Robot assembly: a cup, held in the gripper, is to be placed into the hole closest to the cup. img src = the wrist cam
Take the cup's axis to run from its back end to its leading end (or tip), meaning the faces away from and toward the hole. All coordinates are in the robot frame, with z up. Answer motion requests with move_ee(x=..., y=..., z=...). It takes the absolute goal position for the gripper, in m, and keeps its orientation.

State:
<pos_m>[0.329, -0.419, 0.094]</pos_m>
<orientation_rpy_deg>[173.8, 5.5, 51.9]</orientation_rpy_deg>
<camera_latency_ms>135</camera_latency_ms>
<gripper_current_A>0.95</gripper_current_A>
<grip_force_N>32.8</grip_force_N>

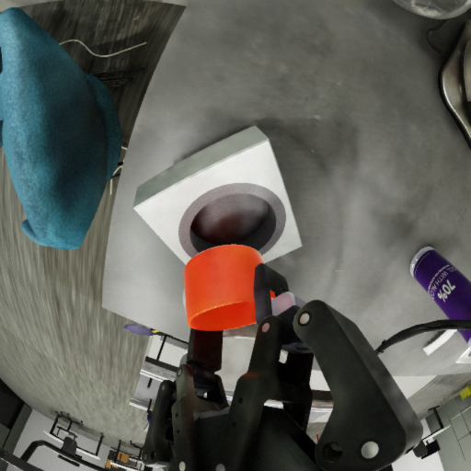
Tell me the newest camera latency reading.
135 ms
